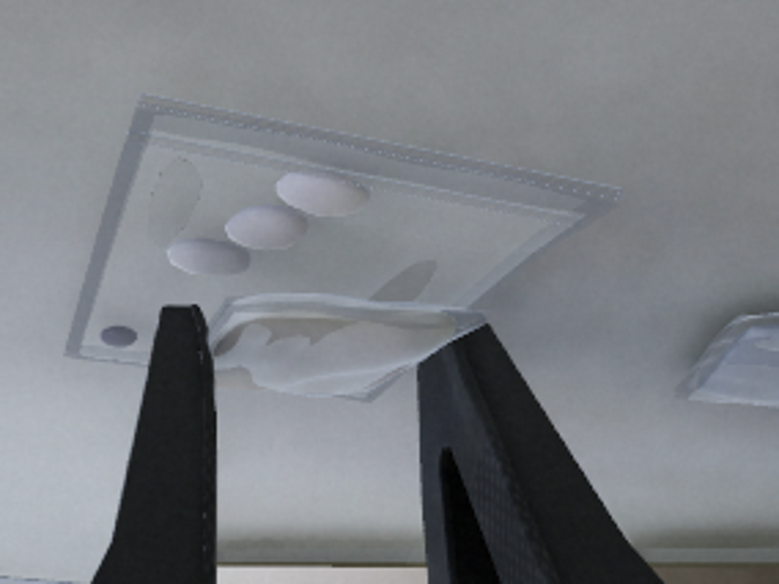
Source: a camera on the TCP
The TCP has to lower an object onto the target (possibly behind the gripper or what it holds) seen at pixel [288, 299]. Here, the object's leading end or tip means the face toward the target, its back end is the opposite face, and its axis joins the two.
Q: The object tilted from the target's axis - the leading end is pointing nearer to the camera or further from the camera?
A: nearer

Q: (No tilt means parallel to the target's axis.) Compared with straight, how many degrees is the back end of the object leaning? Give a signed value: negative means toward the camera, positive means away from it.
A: +7°

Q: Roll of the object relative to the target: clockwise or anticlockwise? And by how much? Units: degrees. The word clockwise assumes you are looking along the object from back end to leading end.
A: anticlockwise, 2°

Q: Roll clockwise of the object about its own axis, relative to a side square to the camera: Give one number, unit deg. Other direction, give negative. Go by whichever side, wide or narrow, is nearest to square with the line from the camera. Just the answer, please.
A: 14

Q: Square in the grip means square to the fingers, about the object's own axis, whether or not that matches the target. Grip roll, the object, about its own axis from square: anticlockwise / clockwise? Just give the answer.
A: clockwise

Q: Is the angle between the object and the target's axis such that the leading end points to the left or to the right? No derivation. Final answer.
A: left

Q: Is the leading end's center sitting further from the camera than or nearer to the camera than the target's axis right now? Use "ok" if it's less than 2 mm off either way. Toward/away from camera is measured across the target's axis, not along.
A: ok

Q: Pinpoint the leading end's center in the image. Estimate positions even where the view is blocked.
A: [313, 329]

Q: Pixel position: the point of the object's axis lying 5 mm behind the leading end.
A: [313, 370]

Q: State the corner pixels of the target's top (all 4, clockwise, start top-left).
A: [135, 109], [628, 203], [376, 408], [64, 361]

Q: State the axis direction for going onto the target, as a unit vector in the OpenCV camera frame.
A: [0.08, -0.88, 0.47]

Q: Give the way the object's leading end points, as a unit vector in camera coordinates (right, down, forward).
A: [0.00, -0.93, 0.36]

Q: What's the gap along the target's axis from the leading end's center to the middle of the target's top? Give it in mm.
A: 3.8 mm

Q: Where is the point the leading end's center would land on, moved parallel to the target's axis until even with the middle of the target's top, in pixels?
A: [314, 299]

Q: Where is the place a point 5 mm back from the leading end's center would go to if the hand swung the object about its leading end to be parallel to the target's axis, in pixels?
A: [310, 369]
